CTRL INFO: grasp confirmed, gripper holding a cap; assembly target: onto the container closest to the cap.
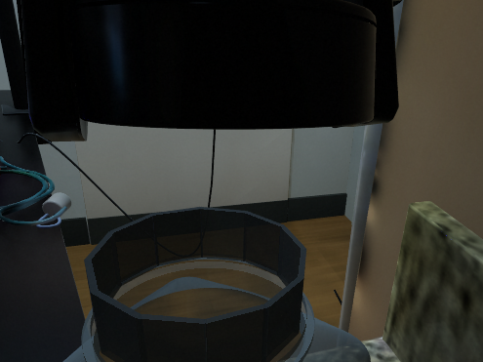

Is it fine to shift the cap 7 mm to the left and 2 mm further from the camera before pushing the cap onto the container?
Not yet. Swing the cap's top 2° to the right and 12° nearer to the camera, pivoting on its bottom. Then make that move, and guide it straight on.
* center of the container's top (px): [202, 254]
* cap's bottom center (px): [234, 116]
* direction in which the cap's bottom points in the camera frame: [-0.02, 0.96, 0.29]
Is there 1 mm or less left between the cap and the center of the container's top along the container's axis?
no
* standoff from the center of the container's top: 33 mm
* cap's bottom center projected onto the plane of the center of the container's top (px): [234, 257]
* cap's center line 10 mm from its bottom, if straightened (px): [235, 64]
